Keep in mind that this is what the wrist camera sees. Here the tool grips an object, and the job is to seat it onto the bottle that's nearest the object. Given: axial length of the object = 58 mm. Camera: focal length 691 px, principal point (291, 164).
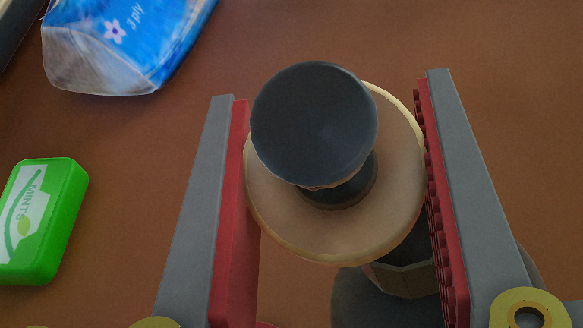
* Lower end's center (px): (341, 184)
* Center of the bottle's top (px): (401, 218)
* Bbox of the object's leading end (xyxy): [260, 105, 424, 267]
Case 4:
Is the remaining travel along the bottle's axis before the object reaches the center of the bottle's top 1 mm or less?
No
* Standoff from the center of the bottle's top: 35.5 mm
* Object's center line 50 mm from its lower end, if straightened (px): (269, 31)
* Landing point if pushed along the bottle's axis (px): (373, 253)
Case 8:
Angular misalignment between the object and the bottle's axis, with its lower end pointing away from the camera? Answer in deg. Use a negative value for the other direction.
25
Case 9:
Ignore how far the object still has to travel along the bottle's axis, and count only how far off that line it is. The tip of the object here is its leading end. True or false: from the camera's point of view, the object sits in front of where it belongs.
True
